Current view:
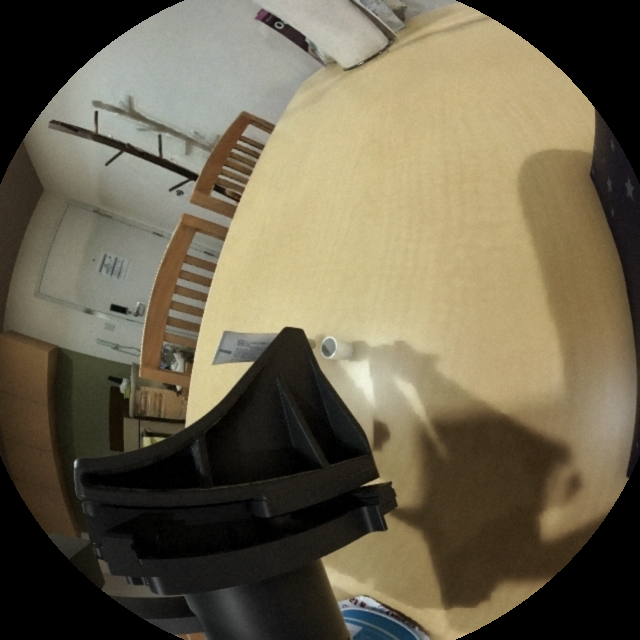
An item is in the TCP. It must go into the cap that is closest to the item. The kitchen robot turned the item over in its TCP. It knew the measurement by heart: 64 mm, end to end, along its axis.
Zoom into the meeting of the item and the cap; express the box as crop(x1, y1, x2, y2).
crop(270, 300, 370, 400)
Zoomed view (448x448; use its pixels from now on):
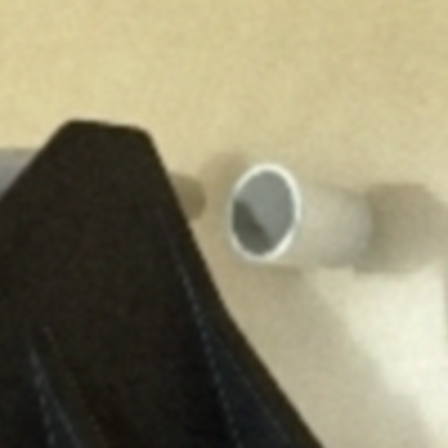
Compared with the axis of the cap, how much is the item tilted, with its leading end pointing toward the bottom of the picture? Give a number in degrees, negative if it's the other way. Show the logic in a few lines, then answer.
Leading end at (191, 198)
10 mm back along its center line: (139, 202)
If it were straight, that would be at (139, 186)
The difference has a component of 15.3 px toward the bottom of the picture
At about 7.36 px/mm, that's 15.3 / 7.36 = 2.1 mm
Its back end leans asin(2.1 / 10) = 12° that way, so its leading end points toward the top of the picture
=> -12
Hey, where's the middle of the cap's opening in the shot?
(262, 212)
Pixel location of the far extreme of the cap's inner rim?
(232, 205)
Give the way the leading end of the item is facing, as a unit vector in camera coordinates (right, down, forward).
[0.69, 0.02, 0.72]
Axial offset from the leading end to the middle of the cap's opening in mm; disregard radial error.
14.4 mm
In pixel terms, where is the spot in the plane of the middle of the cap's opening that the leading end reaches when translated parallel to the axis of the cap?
(260, 214)
